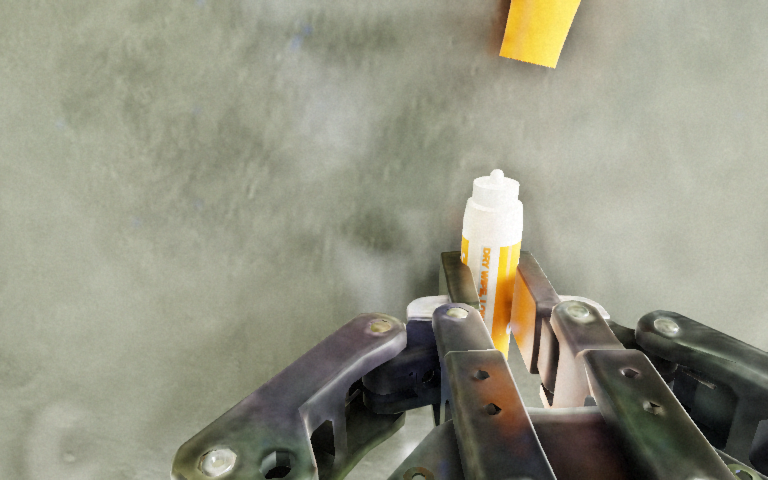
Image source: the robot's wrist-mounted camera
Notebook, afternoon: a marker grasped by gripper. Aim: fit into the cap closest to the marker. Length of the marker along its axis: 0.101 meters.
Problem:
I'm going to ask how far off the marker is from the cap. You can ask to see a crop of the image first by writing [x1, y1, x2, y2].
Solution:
[370, 0, 740, 370]
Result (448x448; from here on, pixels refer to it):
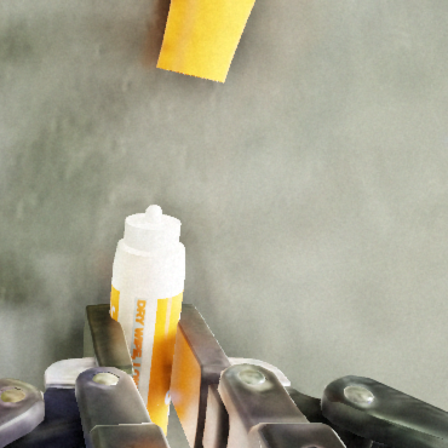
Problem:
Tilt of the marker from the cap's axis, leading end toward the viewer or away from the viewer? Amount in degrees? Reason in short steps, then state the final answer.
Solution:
If it were straight, the marker would be seen about 101° from end-on
It's seen about 106° from end-on
Its tail end leans 106 - 101 = 5° away from the viewer, so its leading end points toward the viewer
Final answer: Toward, 5 deg
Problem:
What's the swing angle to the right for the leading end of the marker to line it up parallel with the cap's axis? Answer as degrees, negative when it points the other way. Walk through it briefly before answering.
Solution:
Leading end at (154, 205)
30 mm back along its center line: (143, 320)
If it were straight, that would be at (120, 320)
The difference has a component of 22.8 px to the right
At about 4.08 px/mm, that's 22.8 / 4.08 = 5.6 mm
Its tail end leans asin(5.6 / 30) = 11° that way, so its leading end points to the left
Final answer: +11
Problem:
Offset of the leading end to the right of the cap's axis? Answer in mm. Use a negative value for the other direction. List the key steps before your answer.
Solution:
Leading end at (154, 205), cap at (190, 74)
Gap along the axis ≈ 29.1 mm
Pushed straight in, it lands at (192, 75)
Its miss has a component of 2.9 px to the right
Scale that way ≈ 4.61 px/mm
Offset = 2.9 / 4.61 = 0.6 mm
Final answer: +0.6
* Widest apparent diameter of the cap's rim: 62 px
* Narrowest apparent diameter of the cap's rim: 1 px
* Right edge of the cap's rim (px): (220, 81)
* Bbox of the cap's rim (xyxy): [159, 68, 220, 81]
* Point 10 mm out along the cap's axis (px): (176, 119)
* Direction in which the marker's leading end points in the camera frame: [0.00, -0.91, -0.41]
